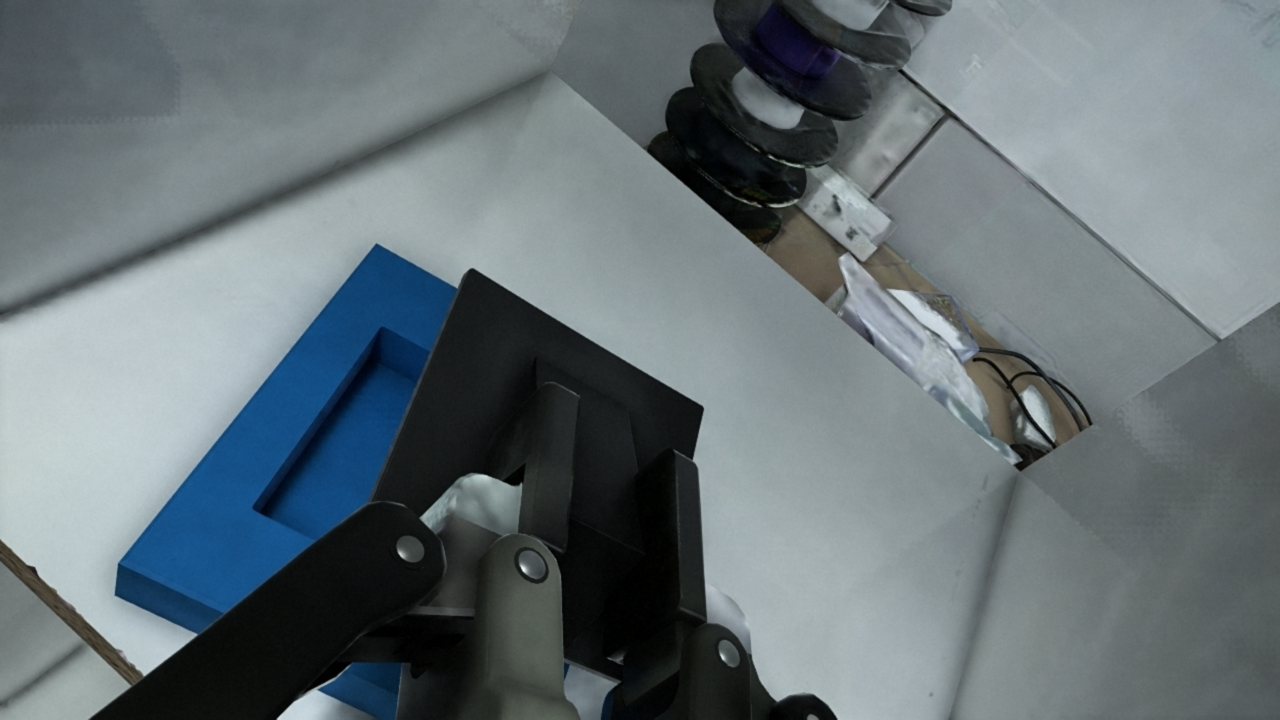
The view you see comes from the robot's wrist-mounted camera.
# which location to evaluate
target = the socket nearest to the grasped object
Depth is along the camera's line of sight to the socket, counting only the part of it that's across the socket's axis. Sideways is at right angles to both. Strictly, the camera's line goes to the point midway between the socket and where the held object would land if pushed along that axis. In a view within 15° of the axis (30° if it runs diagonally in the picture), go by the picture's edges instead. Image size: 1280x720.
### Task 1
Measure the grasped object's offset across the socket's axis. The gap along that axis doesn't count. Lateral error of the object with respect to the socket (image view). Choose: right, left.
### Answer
Right
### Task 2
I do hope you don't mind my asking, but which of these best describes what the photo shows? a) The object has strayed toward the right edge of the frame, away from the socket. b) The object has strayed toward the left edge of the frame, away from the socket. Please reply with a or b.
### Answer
a
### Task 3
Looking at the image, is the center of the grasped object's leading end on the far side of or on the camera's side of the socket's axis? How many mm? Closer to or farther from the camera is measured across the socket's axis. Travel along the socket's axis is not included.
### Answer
25 mm to the camera's side
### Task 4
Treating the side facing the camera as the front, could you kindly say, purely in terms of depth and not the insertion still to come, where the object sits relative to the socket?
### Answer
In front of it
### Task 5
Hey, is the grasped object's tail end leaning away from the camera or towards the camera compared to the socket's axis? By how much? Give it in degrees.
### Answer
8° towards
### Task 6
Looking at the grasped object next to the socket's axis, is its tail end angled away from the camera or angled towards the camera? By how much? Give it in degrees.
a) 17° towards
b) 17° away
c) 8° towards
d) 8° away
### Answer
c
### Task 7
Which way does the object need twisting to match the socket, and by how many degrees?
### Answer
Clockwise, 9°
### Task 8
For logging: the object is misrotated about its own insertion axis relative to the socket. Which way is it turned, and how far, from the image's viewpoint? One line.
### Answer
counterclockwise 9 degrees
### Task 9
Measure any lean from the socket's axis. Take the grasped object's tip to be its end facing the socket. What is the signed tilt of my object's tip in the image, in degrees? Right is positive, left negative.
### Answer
-14°
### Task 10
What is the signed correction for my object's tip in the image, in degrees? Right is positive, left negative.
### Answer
14°
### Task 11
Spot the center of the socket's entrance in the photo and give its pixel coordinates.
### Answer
[436, 466]
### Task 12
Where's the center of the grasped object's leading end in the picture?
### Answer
[545, 477]
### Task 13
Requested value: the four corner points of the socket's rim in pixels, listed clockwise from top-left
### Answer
[381, 325], [581, 433], [500, 632], [250, 508]
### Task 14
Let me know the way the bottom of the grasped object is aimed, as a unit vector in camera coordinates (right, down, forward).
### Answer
[-0.59, 0.34, 0.74]
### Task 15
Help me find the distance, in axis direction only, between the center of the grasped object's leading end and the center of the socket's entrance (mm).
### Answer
56
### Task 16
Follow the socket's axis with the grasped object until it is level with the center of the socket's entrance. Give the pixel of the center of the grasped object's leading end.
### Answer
[462, 584]
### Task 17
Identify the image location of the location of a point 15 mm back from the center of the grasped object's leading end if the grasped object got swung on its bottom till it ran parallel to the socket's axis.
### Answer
[573, 441]
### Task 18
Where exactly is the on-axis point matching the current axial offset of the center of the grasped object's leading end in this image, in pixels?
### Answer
[507, 346]
